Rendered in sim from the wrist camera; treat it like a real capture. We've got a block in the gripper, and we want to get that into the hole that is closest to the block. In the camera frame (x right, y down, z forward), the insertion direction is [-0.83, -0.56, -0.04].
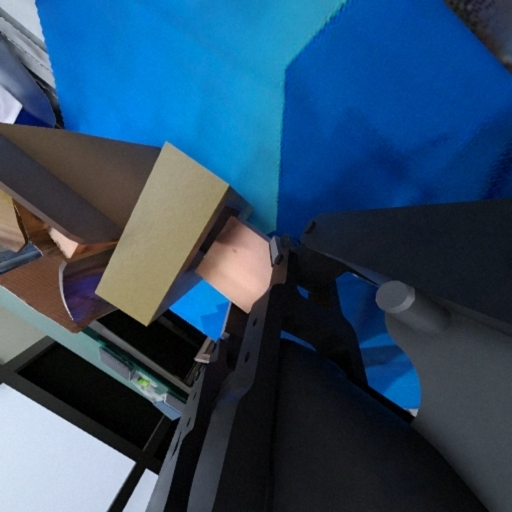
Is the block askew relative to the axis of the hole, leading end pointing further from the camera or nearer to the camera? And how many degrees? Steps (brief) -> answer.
If it were straight, the block would be seen about 81° from end-on
It's seen about 75° from end-on
Its rear end leans 81 - 75 = 6° nearer to the camera, so its leading end points further from the camera
Answer: further, 6°

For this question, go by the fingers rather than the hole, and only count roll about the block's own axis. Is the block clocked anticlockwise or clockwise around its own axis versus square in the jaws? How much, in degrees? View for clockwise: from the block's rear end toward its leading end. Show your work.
Across its leading end, its midline runs from [208, 265] to [240, 218]
Square in the fingers, that would run from [211, 264] to [238, 218]
So it's rolled about 10° clockwise
Answer: clockwise, 10°

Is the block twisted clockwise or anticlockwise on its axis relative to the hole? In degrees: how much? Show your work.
Across its leading end, its midline runs from [208, 265] to [240, 218]
Matched to the hole, that would run from [209, 265] to [240, 218]
So it's rolled about 1° clockwise
Answer: clockwise, 1°

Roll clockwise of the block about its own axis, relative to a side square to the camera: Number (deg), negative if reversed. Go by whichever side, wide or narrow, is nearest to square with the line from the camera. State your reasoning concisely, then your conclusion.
Across its leading end, its midline runs from [208, 265] to [240, 218]
Square to the camera, that would run from [206, 266] to [242, 220]
So it's rolled about 14° anticlockwise
Answer: -14
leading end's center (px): [224, 243]
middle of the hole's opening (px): [216, 237]
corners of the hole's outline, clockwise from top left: [225, 205], [240, 211], [211, 257], [184, 274]
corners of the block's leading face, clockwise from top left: [231, 215], [247, 221], [219, 261], [193, 272]
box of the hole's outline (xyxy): [184, 205, 240, 274]
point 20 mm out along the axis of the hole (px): [238, 252]
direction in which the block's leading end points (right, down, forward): [-0.80, -0.60, 0.06]
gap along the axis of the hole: 5.1 mm
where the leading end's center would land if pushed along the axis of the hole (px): [219, 239]
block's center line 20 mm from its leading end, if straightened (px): [244, 256]
